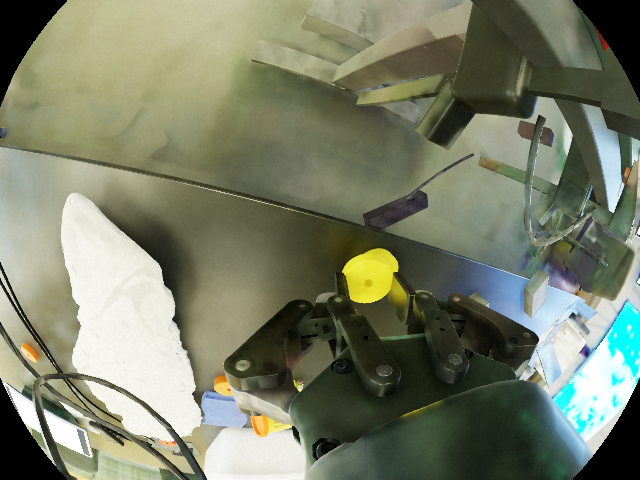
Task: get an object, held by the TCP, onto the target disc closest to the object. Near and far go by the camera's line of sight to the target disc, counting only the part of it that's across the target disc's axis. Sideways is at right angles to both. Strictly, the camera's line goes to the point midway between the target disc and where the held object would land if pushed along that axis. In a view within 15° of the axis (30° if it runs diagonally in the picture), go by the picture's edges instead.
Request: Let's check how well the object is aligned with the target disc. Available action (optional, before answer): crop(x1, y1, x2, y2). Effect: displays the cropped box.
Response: crop(280, 190, 420, 330)
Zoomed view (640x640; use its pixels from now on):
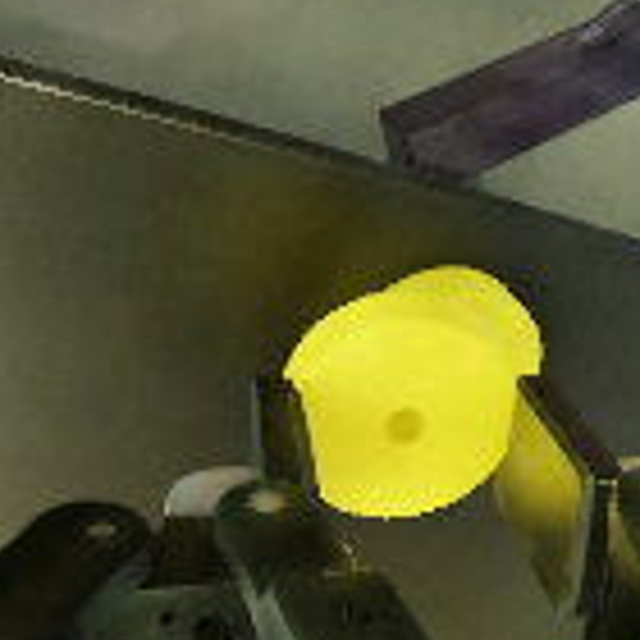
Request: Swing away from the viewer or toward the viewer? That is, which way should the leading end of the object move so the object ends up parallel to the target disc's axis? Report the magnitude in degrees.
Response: Toward, 11 degrees
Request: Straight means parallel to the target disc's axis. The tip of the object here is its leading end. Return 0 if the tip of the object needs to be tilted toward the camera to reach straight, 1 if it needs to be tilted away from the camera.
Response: 0
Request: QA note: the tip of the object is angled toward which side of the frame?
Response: Right
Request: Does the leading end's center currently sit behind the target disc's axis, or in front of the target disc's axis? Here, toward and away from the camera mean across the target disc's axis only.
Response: In front
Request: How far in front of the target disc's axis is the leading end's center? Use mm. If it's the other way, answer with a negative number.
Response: 14.5
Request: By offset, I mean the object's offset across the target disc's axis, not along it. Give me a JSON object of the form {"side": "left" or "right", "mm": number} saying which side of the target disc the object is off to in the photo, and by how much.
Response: {"side": "left", "mm": 8.2}
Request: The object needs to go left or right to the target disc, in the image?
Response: Right
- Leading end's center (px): (393, 389)
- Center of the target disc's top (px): (452, 387)
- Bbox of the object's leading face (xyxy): [279, 287, 503, 479]
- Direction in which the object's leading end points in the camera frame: [-0.01, -0.41, 0.91]
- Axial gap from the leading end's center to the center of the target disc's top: 6.9 mm
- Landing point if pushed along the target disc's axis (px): (377, 364)
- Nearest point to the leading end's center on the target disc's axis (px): (469, 410)
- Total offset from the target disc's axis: 16.6 mm
